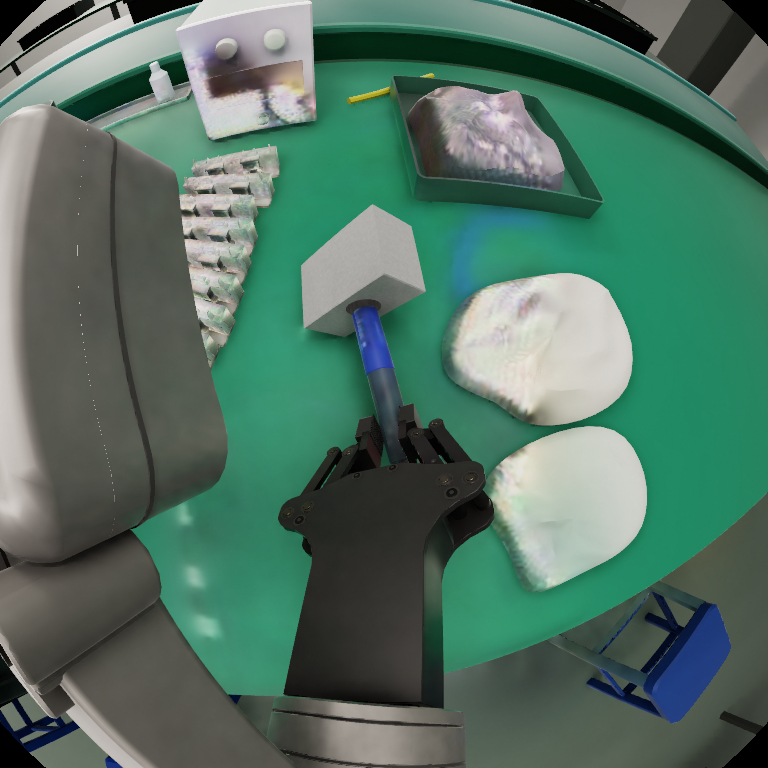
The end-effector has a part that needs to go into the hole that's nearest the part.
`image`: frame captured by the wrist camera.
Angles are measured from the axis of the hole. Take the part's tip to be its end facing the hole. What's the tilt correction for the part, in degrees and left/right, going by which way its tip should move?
7° right

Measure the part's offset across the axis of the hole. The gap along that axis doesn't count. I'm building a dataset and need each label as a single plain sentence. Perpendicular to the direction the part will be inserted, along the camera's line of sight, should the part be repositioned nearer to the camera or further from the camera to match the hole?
It should be repositioned nearer to the camera.
